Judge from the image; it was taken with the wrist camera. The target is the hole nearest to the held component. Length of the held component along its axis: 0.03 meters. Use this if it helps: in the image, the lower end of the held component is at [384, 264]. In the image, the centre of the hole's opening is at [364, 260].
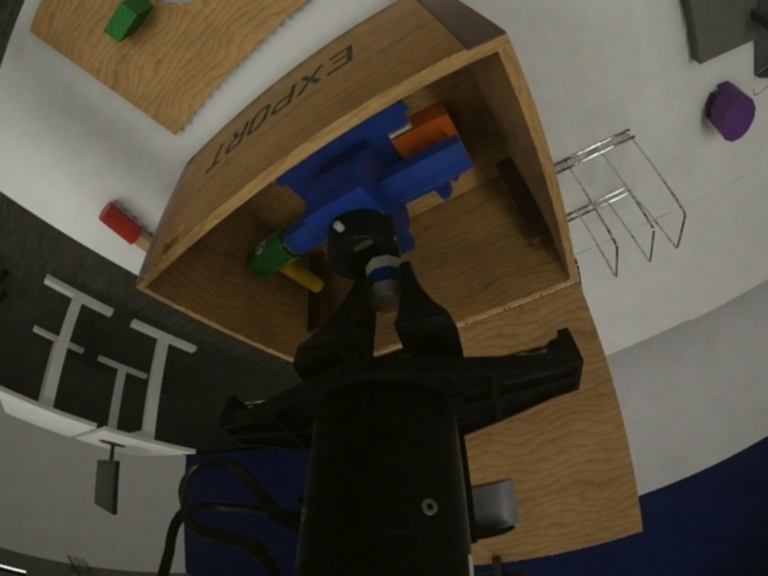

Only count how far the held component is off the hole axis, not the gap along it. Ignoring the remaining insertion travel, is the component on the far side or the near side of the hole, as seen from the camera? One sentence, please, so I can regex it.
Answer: It is on the far side.
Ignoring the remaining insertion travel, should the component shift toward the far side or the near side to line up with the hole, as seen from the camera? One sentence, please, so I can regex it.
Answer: It should shift toward the near side.
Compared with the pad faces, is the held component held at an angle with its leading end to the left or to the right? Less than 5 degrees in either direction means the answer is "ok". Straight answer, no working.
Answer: ok
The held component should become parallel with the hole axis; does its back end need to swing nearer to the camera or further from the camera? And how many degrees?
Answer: 0 degrees
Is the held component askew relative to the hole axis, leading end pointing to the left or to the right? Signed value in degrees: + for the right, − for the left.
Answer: 0
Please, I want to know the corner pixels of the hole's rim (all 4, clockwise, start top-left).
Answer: [330, 257], [369, 238], [396, 263], [359, 280]
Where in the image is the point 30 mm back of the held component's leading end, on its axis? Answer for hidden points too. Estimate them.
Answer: [389, 305]
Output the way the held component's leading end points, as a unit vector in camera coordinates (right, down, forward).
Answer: [-0.09, -0.82, 0.56]
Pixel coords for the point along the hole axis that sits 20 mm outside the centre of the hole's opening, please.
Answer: [366, 287]
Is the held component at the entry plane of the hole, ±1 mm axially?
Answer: yes
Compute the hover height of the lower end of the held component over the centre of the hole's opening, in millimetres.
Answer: 0.7 mm
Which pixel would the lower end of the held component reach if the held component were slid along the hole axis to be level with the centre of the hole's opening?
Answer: [384, 263]
